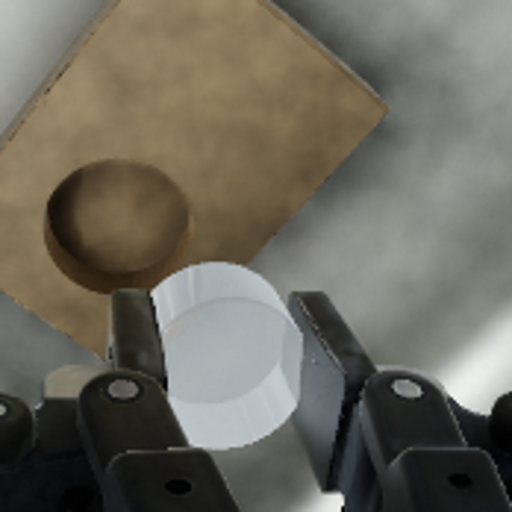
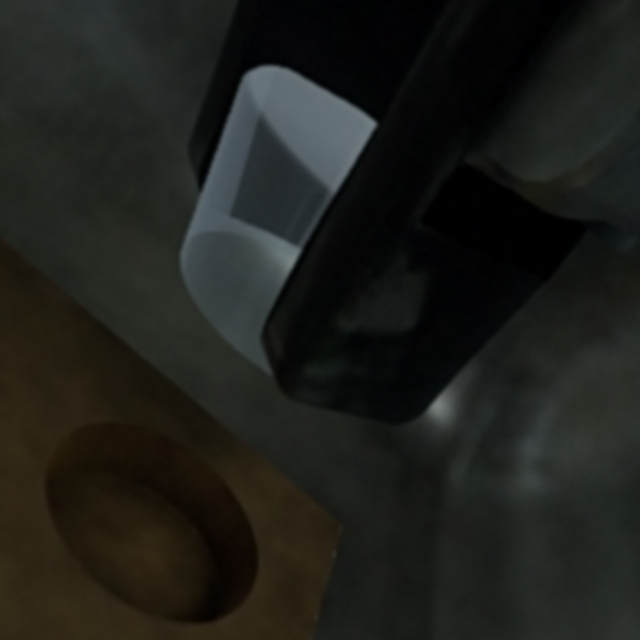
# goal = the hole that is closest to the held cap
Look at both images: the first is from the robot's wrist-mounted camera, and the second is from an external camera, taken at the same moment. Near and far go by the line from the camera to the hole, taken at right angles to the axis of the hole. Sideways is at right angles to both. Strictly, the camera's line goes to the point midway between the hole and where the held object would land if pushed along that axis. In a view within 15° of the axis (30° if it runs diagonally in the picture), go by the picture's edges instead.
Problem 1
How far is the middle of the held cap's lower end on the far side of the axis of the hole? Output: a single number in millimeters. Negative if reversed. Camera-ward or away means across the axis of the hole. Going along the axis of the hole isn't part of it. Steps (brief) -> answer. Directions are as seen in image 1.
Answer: Image 1: leading end at (211, 335), hole at (118, 229)
Image 2: leading end at (289, 314), hole at (163, 519)
Let g be the gap along the axis, d the offset away from image 1's camera, and s the offset to the right in image 1
s ≈ 16.8 mm
In image 1 it looks 19.9 mm out along the axis: 0.42 g + 0.9 d - 0.1 s = 19.9
In image 2 it looks 30.6 mm out along the axis: 0.73 g + 0.52 d + 0.45 s = 30.6
Solving: g = 21.7 mm, d = 13.9 mm
Answer: 13.9
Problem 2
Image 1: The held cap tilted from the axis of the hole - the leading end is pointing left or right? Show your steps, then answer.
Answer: Leading end at (211, 335)
10 mm back along its center line: (220, 358)
If it were straight, that would be at (215, 364)
The difference has a component of 4.5 px right
At about 5.51 px/mm, that's 4.5 / 5.51 = 0.8 mm
Its tail end leans asin(0.8 / 10) = 5° that way, so its leading end points left
Answer: left
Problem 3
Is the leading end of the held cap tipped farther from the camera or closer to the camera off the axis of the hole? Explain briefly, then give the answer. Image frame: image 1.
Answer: Leading end at (211, 335)
10 mm back along its center line: (220, 358)
If it were straight, that would be at (215, 364)
The difference has a component of 5.5 px closer to the camera
At about 4.63 px/mm, that's 5.5 / 4.63 = 1.2 mm
Its tail end leans asin(1.2 / 10) = 7° that way, so its leading end points farther from the camera
Answer: farther
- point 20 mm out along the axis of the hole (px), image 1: (117, 274)
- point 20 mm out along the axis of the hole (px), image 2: (246, 415)
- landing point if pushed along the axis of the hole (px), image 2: (203, 429)
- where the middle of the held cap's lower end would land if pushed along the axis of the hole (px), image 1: (203, 281)
